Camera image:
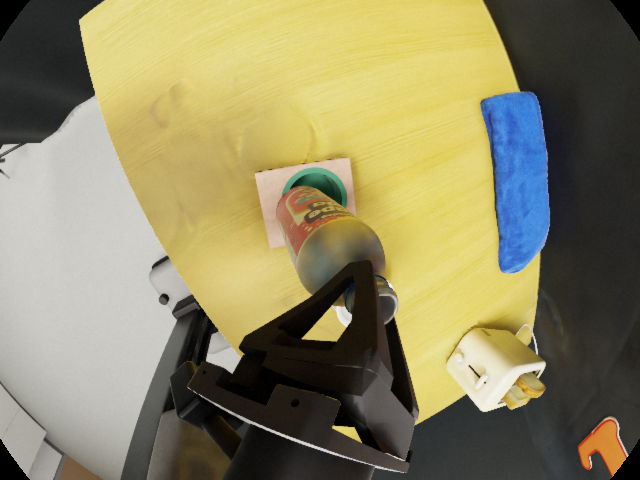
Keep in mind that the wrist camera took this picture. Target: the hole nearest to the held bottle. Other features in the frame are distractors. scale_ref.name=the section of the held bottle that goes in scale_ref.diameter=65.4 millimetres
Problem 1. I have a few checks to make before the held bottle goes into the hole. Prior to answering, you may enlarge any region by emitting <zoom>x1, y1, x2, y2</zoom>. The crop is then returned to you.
<zoom>220, 150, 370, 300</zoom>
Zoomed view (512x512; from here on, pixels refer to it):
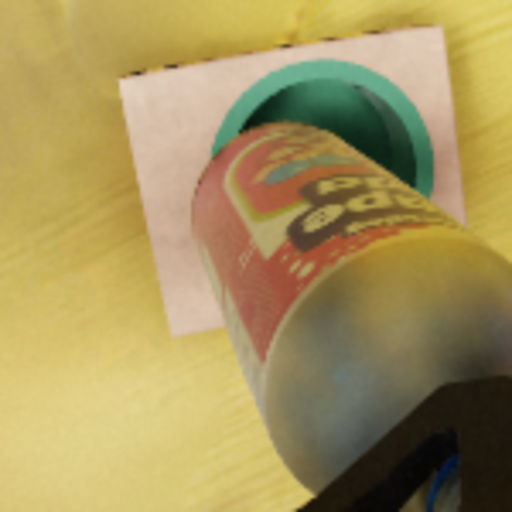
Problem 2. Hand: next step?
Tilt the held bottle's back end 4° left and 5° up in the image, pivoting on its leading end. Move the held bottle 1.56 cm right and 1.23 cm up in the image. Then slide it straight in.
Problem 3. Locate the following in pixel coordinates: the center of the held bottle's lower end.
(283, 212)
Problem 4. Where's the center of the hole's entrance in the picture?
(324, 174)
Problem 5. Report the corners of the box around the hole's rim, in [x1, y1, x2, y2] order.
[228, 79, 415, 266]
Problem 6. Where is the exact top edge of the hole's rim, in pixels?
(323, 78)
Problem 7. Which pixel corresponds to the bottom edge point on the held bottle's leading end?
(283, 299)
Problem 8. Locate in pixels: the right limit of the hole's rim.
(416, 171)
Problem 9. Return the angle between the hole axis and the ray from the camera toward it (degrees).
14°
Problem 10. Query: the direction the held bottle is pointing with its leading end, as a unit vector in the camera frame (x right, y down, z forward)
[-0.27, -0.37, 0.89]
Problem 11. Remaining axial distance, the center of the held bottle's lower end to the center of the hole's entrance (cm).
Hard to tell from nearly end-on: probably 0.00 to 2.40 cm. A look from the side would help.
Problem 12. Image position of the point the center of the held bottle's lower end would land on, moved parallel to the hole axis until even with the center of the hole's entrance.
(281, 209)
